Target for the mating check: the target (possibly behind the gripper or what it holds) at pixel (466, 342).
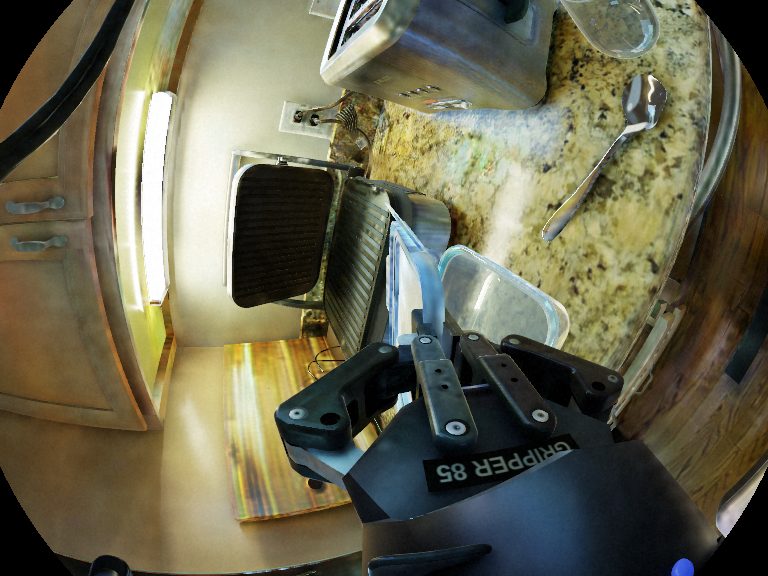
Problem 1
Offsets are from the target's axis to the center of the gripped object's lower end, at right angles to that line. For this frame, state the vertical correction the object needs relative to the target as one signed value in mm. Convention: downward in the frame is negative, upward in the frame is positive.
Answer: -14 mm

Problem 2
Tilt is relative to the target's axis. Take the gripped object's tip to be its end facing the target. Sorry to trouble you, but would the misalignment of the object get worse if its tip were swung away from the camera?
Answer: No

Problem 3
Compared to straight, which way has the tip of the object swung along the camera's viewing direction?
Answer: Toward the camera

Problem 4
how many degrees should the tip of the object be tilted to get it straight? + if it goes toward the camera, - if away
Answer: -23°

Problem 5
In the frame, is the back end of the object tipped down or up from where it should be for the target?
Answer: up
